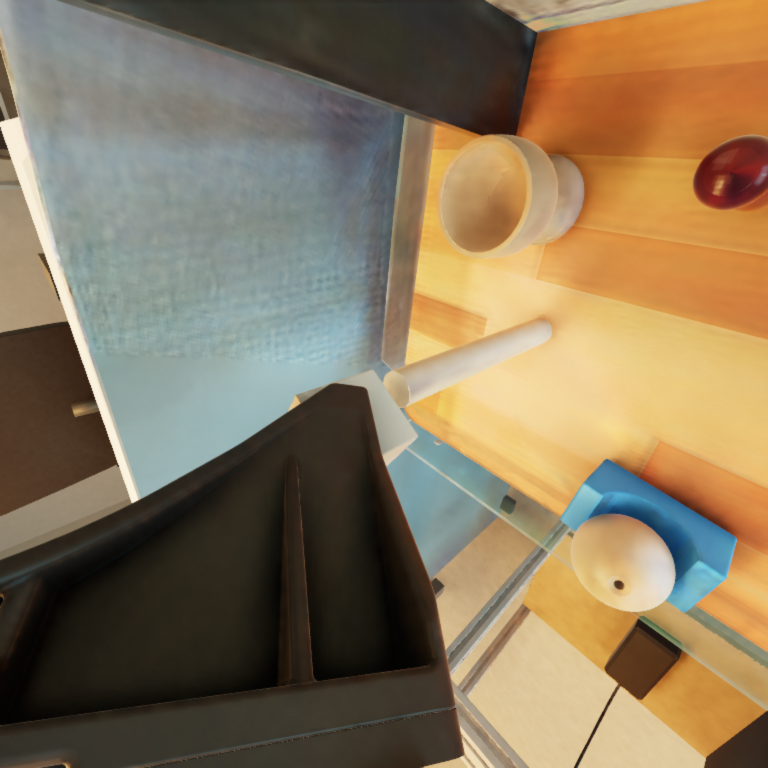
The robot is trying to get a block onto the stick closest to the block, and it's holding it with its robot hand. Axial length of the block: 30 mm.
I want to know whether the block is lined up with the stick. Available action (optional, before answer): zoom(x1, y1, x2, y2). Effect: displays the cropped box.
zoom(320, 340, 470, 490)
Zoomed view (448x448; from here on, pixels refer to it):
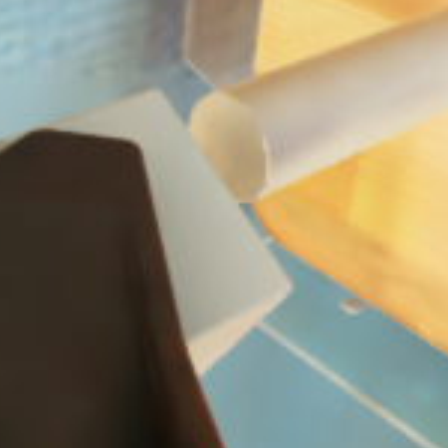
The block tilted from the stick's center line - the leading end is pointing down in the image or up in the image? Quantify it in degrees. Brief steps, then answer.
Leading end at (174, 243)
10 mm back along its center line: (109, 272)
If it were straight, that would be at (109, 273)
The difference has a component of 1.0 px up in the image
At about 8.81 px/mm, that's 1.0 / 8.81 = 0.1 mm
Its tail end leans asin(0.1 / 10) = 1° that way, so its leading end points down in the image
Answer: down, 1°
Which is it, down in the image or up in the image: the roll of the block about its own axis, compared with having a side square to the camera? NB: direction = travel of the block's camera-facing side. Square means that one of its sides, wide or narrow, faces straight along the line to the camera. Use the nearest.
up
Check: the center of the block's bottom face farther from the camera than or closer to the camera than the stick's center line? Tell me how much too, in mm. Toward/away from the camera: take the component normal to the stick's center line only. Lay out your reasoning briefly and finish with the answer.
Leading end at (174, 243), stick at (226, 148)
Gap along the axis ≈ 14.9 mm
Pushed straight on, it lands at (261, 202)
Its miss has a component of 10.0 px closer to the camera
Scale that way ≈ 5.0 px/mm
Offset = 10.0 / 5.0 = 2.0 mm
Answer: closer, 2.0 mm
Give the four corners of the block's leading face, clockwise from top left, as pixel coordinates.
(159, 84), (297, 286), (188, 388), (75, 208)
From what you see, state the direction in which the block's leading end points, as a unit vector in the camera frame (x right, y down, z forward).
[0.74, -0.28, 0.62]
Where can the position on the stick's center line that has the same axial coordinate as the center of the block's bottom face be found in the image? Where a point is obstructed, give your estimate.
(138, 185)
